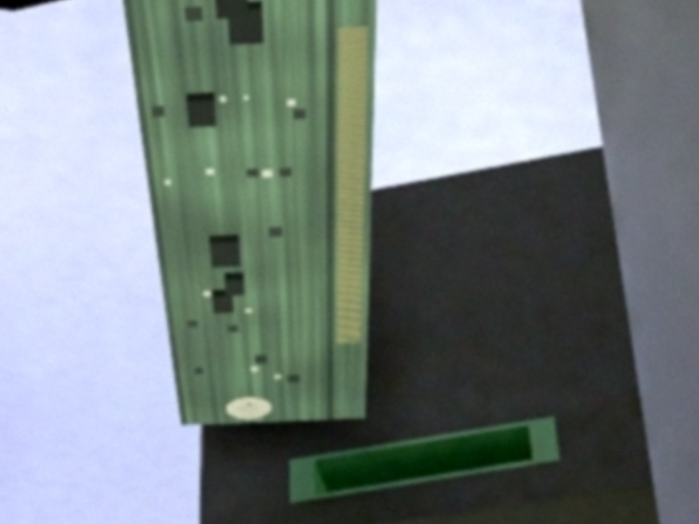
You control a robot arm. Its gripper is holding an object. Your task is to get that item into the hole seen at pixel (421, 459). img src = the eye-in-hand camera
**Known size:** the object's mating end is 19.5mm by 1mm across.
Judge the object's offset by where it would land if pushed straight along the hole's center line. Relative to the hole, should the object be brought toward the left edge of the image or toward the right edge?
It should be brought toward the right edge.

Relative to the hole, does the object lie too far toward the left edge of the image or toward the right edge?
It lies too far toward the left edge.

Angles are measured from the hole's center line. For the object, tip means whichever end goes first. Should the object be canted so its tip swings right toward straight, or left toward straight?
Right

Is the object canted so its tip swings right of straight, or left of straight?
Left

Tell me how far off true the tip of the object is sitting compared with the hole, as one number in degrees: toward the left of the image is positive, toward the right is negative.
9°

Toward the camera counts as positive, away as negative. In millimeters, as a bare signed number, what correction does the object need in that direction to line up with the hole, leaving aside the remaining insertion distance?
9.5

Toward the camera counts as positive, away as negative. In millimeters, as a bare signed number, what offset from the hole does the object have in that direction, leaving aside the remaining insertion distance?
-9.5

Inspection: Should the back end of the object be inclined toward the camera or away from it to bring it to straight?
The back end should be inclined 15° away from the camera.
